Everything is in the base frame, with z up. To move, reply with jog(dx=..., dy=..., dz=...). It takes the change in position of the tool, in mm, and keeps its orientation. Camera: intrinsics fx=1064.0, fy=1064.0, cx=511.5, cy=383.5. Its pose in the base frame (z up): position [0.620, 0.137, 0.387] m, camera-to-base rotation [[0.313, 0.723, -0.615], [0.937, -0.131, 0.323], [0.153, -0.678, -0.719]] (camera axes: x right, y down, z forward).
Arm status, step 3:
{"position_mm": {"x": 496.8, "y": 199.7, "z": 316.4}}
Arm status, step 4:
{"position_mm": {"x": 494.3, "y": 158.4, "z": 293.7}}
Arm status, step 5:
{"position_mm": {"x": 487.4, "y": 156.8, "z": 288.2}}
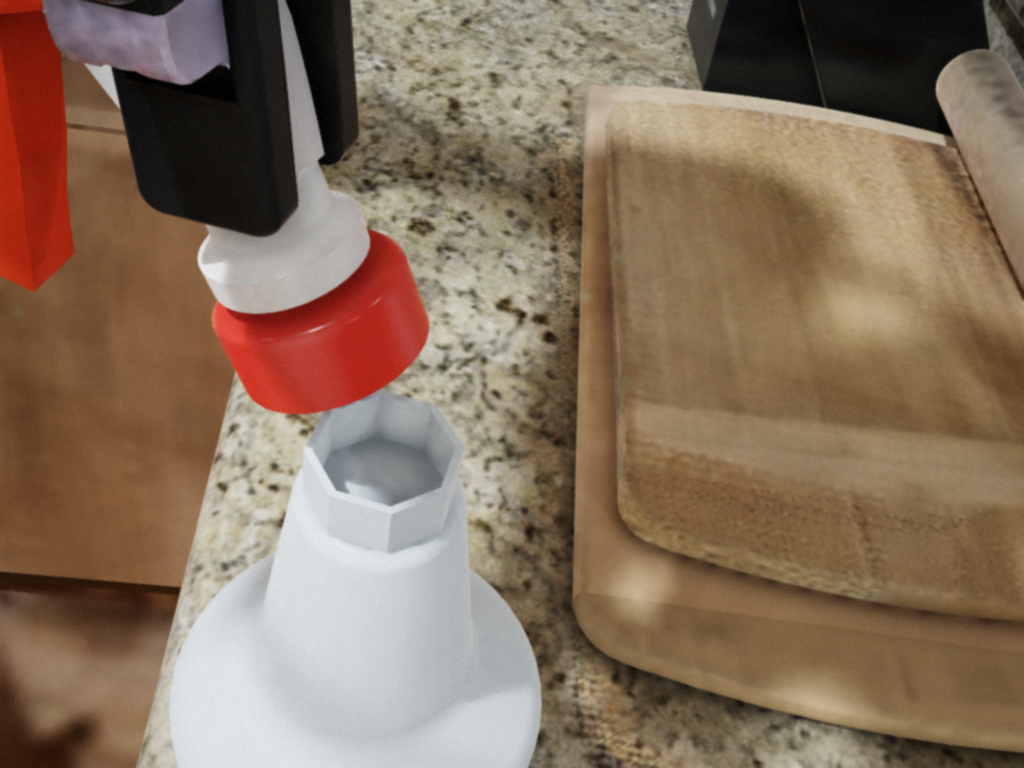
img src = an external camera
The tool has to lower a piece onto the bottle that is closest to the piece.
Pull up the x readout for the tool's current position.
487.4
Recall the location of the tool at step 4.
{"x": 494.3, "y": 158.4, "z": 293.7}
